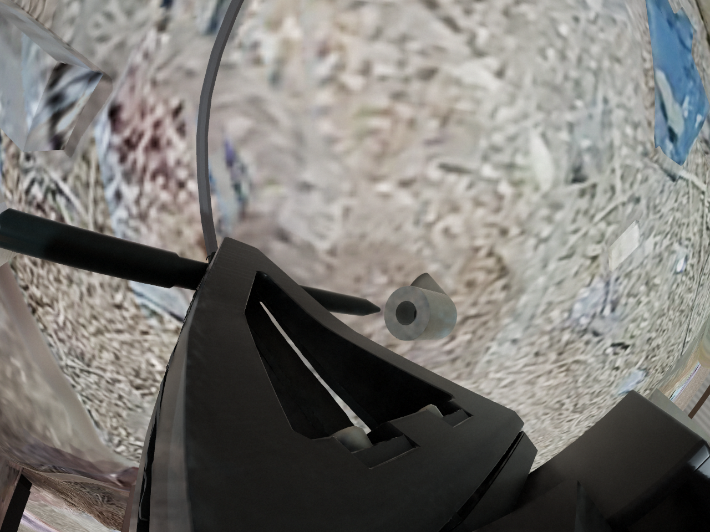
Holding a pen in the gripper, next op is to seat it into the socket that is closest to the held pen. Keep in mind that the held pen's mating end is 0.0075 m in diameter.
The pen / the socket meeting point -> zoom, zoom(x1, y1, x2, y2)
zoom(320, 220, 460, 360)
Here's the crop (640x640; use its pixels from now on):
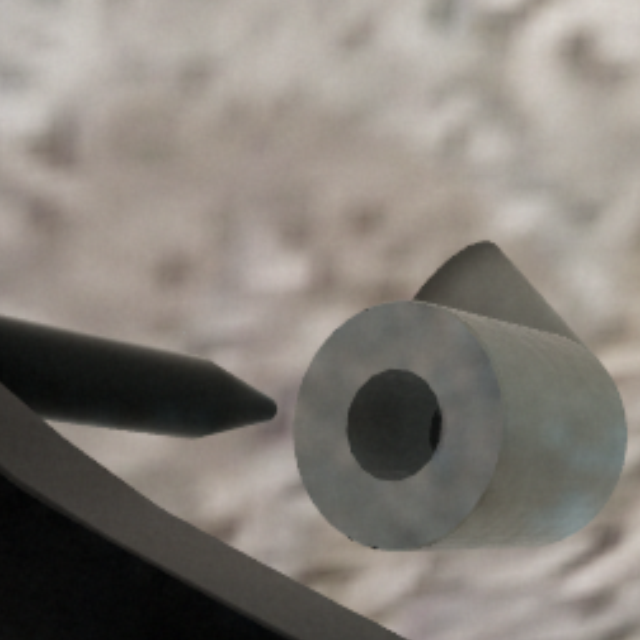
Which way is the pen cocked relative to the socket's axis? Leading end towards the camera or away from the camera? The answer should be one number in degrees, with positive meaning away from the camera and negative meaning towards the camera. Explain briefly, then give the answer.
If it were straight, the pen would be seen about 38° from end-on
It's seen about 34° from end-on
Its back end leans 38 - 34 = 4° towards the camera, so its leading end points away from the camera
Answer: 4
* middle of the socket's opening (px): (393, 424)
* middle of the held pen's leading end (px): (278, 411)
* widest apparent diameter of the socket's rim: 113 px
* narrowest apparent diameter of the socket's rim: 94 px
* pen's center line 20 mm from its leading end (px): (150, 390)
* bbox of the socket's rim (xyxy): [346, 369, 441, 480]
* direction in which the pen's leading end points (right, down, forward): [0.61, 0.20, 0.76]
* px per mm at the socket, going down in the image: 9.2
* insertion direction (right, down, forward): [0.67, 0.18, 0.72]
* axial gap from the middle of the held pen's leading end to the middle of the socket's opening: 20.6 mm
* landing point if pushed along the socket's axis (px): (392, 424)
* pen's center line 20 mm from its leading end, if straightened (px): (137, 393)
